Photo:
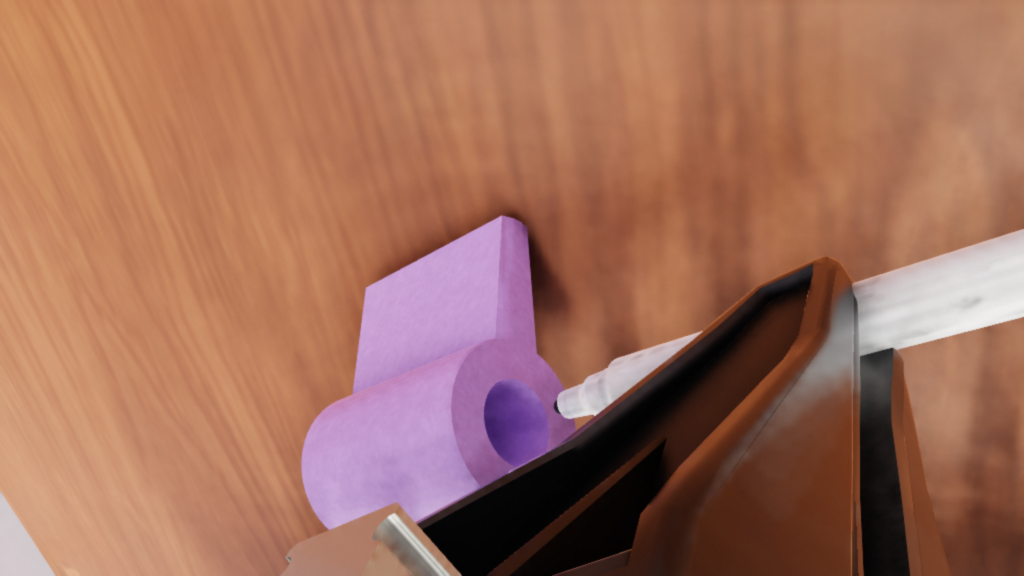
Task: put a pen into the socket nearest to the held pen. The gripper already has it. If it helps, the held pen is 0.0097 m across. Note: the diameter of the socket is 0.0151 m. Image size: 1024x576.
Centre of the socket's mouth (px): (517, 422)
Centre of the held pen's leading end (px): (555, 407)
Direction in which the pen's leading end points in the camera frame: [-0.69, 0.29, 0.66]
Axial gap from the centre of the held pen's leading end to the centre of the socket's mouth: 4.7 mm
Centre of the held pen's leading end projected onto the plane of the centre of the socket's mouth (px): (536, 414)

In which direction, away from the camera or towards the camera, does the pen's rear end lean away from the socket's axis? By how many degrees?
0 deg

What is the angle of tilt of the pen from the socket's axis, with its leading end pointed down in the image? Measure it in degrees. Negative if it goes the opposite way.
-1

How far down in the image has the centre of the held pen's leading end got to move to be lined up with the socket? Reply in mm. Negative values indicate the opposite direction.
0.4

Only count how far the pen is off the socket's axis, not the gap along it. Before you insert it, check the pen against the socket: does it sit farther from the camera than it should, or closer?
Farther

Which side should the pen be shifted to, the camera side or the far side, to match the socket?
The camera side, 5.1 mm.
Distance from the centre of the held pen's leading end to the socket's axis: 5.2 mm
